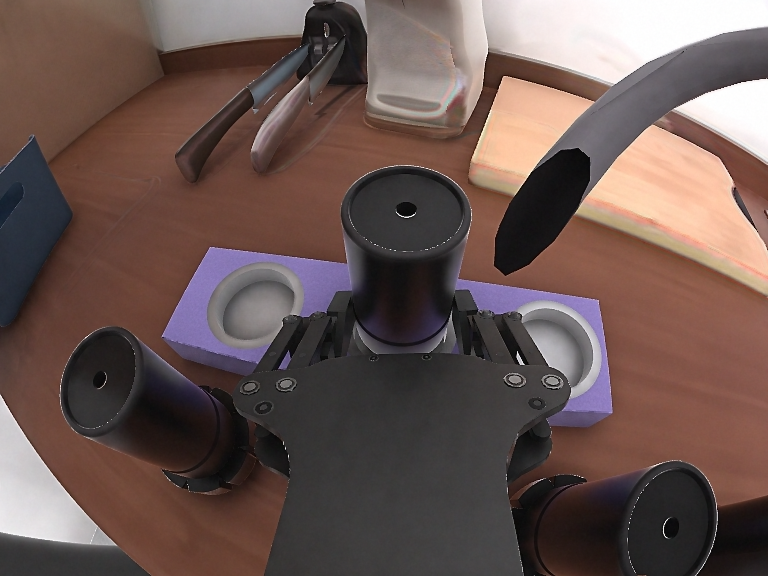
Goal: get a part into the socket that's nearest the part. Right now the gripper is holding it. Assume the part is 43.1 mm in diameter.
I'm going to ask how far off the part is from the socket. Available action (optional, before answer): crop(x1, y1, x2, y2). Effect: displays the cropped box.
crop(180, 140, 510, 470)
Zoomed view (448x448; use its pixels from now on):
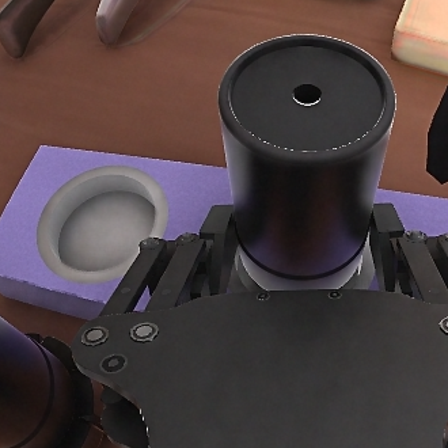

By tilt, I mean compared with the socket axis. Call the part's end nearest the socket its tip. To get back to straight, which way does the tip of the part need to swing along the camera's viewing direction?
Toward the camera

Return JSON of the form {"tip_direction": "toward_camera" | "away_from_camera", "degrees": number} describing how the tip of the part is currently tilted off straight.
{"tip_direction": "away_from_camera", "degrees": 4.2}

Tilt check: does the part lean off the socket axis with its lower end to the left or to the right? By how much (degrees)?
0.0°
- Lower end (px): (300,242)
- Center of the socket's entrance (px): (298,252)
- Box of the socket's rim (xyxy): [234, 200, 362, 311]
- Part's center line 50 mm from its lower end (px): (304,156)
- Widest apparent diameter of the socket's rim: 128 px
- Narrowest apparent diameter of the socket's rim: 111 px
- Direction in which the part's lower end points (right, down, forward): [0.02, 0.52, 0.85]
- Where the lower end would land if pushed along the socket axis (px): (300,252)
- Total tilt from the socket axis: 4.2°
